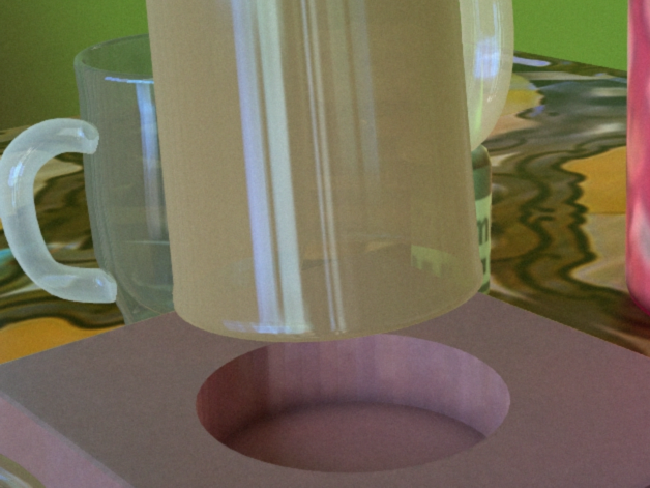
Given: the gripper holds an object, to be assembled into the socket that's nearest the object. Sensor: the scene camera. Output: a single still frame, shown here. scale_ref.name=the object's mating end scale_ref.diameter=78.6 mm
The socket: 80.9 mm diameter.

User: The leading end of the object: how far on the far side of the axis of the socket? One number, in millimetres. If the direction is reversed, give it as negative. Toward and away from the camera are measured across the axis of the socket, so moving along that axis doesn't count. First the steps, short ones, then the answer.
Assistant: Lower end at (328, 286), socket at (352, 395)
Gap along the axis ≈ 28.8 mm
Pushed straight in, it lands at (330, 389)
Its miss has a component of 6.3 px away from the camera
Scale that way ≈ 1.69 px/mm
Offset = 6.3 / 1.69 = 3.7 mm
Answer: 3.7
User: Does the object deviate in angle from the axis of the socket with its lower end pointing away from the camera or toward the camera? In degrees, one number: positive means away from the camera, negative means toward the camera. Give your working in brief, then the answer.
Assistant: If it were straight, the object would be seen about 69° from end-on
It's seen about 71° from end-on
Its top leans 71 - 69 = 2° away from the camera, so its lower end points toward the camera
Answer: -2
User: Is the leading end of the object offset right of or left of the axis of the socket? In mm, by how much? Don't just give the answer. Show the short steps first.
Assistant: Lower end at (328, 286), socket at (352, 395)
Gap along the axis ≈ 28.8 mm
Pushed straight in, it lands at (330, 389)
Its miss has a component of 21.3 px left
Scale that way ≈ 3.84 px/mm
Offset = 21.3 / 3.84 = 5.5 mm
Answer: Left, 5.5 mm
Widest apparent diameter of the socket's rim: 315 px
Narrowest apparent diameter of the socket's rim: 139 px
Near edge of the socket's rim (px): (355, 472)
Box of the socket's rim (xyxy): [195, 333, 510, 472]
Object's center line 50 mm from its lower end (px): (310, 93)
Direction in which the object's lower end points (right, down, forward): [0.09, 0.95, 0.29]
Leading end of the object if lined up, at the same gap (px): (350, 291)
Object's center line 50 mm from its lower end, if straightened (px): (323, 94)
